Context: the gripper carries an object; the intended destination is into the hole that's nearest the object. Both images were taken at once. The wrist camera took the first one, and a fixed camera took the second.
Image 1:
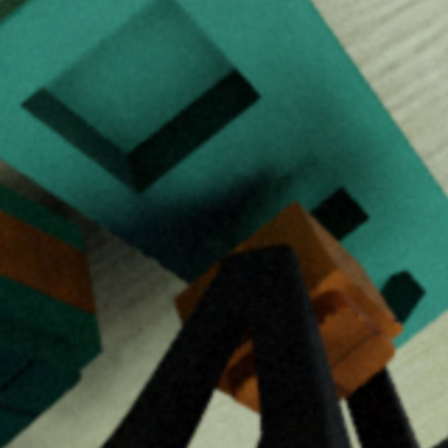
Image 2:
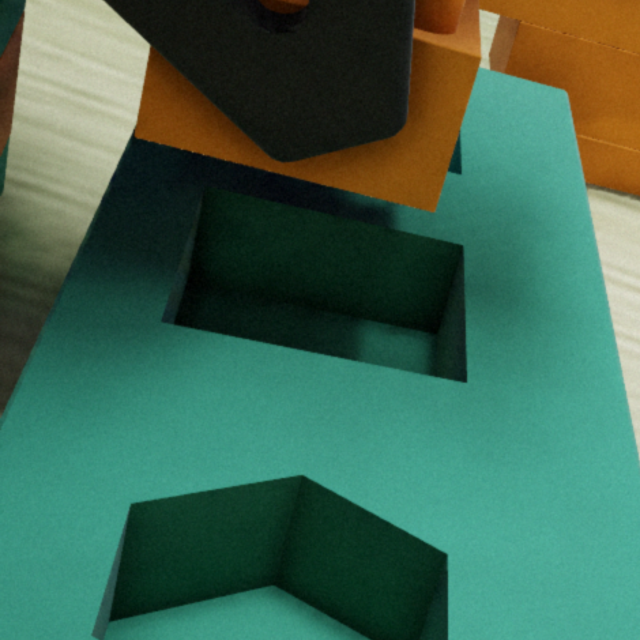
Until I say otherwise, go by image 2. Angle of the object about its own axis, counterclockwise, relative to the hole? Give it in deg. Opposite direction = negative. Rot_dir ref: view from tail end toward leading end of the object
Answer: 0

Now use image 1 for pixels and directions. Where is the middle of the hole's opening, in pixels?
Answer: (290, 228)

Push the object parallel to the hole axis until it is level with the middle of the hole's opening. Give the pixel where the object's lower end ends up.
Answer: (249, 230)

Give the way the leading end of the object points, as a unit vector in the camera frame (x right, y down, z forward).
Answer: [-0.40, -0.49, 0.78]

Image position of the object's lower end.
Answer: (273, 280)

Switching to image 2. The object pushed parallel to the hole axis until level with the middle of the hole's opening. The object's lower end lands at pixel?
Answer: (276, 232)

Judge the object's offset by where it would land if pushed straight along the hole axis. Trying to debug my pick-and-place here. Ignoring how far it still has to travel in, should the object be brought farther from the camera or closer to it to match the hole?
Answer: Closer

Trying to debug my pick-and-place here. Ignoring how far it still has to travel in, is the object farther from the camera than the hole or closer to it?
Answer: Farther

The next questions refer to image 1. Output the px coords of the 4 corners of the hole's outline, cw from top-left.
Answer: (199, 240), (311, 151), (370, 217), (271, 295)

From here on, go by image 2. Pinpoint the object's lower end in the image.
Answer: (302, 117)

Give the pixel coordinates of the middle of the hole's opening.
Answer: (329, 279)

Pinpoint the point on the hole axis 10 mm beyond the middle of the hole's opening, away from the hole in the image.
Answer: (347, 206)

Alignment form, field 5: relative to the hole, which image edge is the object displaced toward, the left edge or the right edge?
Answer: Left edge

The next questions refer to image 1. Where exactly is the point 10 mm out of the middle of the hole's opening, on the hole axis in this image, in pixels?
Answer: (306, 257)

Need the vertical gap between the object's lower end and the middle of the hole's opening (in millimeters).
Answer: 15.8 mm

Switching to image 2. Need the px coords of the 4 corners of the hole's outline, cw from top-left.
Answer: (205, 185), (463, 245), (467, 383), (160, 322)

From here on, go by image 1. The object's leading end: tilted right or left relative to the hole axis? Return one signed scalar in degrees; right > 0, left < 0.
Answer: -1

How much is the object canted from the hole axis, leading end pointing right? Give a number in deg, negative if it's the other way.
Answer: -1
